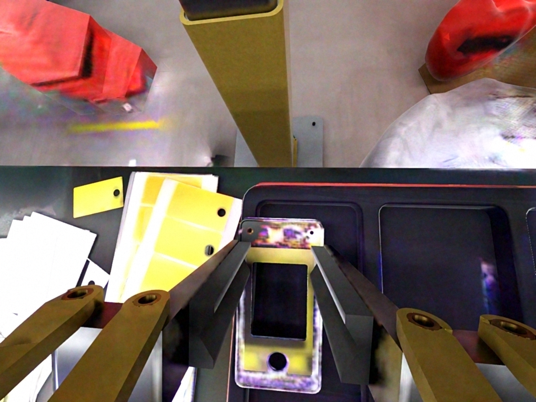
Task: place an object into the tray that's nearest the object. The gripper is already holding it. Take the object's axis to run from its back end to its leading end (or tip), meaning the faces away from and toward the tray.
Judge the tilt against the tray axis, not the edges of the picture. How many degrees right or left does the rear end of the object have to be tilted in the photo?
4.6° left.

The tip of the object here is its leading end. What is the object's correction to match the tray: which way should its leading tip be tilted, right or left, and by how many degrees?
Right, 4.6 degrees

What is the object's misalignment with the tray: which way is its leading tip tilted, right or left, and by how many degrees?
Left, 4.6 degrees

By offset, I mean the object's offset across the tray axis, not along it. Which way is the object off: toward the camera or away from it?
Toward the camera, 7.4 mm.

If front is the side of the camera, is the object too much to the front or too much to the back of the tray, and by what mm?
Too much to the front, 7.4 mm.

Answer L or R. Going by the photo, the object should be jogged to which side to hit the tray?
R

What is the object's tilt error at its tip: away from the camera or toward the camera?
The tip is off by 8.9° toward the camera.
